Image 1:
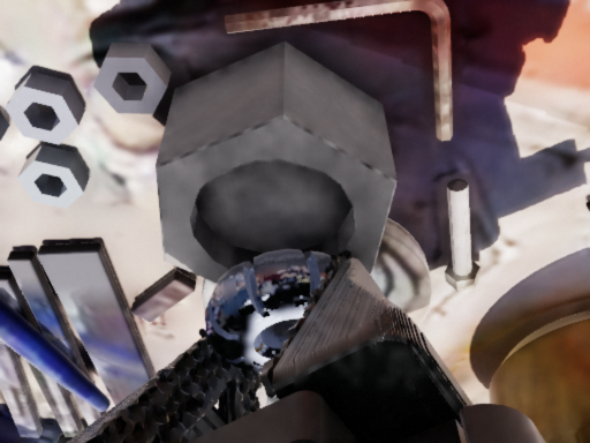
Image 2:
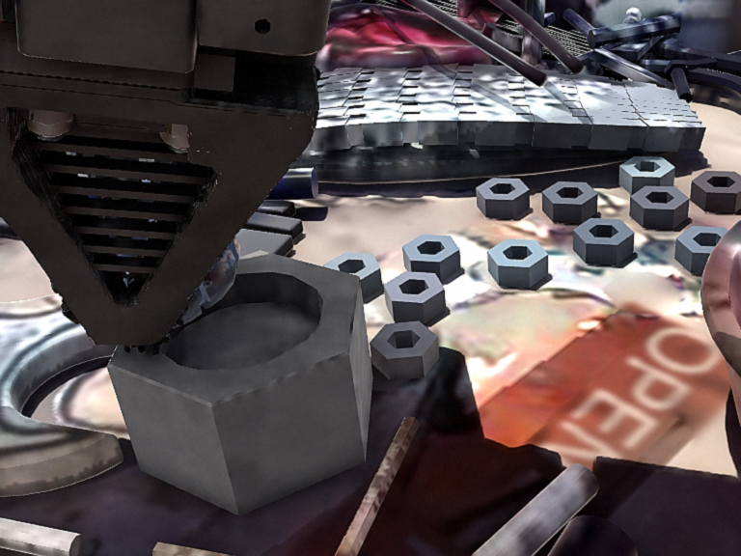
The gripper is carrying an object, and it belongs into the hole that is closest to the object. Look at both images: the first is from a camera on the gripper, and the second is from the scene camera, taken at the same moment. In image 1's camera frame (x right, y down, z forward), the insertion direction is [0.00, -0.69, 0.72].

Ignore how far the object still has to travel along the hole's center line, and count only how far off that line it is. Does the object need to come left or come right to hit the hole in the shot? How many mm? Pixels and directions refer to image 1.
Left, 2.0 mm
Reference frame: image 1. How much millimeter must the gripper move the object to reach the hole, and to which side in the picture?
2.0 mm to the left
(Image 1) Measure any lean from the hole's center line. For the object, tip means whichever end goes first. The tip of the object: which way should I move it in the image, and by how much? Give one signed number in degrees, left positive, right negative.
-10.1°
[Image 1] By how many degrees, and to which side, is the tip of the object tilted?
10.1° to the left
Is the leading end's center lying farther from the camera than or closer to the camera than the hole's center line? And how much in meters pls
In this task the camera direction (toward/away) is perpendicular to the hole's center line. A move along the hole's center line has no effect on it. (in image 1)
0.0189 m farther
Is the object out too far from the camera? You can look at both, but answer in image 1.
Yes
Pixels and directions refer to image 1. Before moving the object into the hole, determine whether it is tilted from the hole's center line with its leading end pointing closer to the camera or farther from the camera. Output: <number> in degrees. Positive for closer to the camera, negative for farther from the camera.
3.1
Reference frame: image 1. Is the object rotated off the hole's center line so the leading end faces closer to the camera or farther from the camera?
Closer
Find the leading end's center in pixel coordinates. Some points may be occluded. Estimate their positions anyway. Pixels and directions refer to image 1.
(279, 289)
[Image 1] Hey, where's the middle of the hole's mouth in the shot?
(273, 224)
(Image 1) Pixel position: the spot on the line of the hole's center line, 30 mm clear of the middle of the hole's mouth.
(270, 323)
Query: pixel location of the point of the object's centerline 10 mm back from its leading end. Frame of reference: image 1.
(286, 321)
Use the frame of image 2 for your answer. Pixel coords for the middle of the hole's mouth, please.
(238, 317)
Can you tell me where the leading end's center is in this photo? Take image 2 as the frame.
(169, 288)
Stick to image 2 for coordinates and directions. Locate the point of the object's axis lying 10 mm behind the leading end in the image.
(153, 257)
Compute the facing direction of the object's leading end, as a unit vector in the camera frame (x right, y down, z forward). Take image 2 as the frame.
[0.24, 0.75, 0.61]
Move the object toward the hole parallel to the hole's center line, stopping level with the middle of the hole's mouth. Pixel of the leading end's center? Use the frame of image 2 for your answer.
(173, 305)
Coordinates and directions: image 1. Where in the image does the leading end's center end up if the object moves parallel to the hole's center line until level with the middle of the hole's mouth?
(279, 275)
